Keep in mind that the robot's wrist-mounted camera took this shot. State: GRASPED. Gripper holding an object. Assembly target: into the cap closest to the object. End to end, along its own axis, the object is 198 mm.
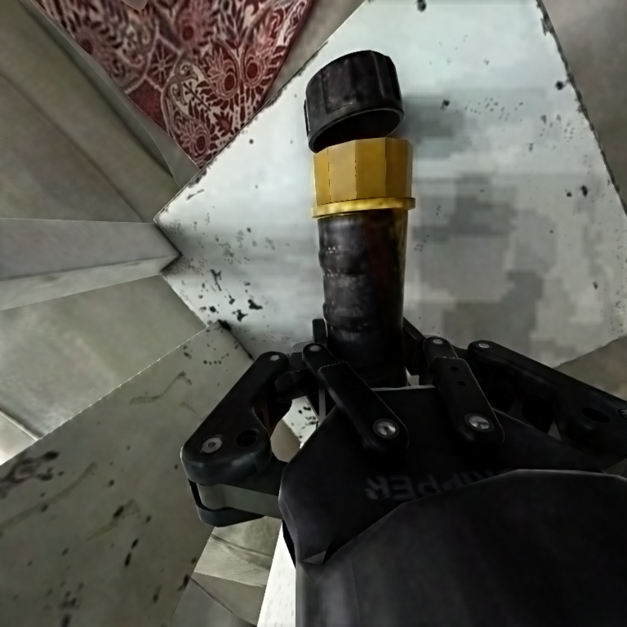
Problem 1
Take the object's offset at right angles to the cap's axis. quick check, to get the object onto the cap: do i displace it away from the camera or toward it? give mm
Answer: away from the camera, 25.8 mm
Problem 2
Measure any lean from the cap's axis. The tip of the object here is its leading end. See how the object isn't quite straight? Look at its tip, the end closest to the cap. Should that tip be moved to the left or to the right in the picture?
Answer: Left
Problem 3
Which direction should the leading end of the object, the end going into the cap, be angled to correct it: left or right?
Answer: left
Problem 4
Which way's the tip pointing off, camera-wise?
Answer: Toward the camera.
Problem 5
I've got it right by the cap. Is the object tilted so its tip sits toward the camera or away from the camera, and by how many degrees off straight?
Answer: Tip toward the camera, 2°
